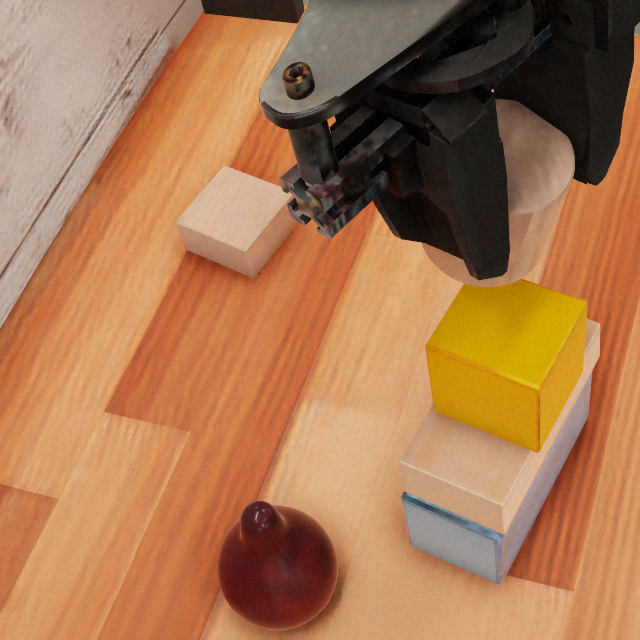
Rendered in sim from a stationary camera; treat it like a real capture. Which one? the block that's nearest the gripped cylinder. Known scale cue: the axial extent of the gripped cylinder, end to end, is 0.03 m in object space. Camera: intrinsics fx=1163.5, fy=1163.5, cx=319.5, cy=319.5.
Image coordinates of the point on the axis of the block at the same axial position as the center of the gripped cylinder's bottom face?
(505, 269)

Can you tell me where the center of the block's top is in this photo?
(506, 322)

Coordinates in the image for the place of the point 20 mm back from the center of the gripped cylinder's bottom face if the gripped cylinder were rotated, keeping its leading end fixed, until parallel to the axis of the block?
(479, 171)

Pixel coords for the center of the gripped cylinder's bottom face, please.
(482, 232)

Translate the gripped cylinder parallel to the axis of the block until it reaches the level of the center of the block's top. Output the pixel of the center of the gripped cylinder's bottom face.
(484, 286)

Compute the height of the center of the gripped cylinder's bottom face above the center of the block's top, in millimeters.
20

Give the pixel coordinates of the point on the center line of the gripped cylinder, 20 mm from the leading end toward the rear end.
(496, 182)

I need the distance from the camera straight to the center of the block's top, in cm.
27.7 cm

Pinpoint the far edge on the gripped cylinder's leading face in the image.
(482, 179)

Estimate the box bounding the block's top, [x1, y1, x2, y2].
[422, 260, 589, 390]

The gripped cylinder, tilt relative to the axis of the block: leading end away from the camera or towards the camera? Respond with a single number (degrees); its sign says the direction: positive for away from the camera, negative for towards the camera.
9

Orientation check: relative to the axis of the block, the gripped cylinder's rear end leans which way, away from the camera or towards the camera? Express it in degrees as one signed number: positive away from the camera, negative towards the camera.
-9

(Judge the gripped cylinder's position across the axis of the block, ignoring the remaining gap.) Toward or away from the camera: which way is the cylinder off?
Away from the camera

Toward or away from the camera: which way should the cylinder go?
Toward the camera

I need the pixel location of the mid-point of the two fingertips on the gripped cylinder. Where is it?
(505, 206)

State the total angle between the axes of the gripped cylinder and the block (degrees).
14
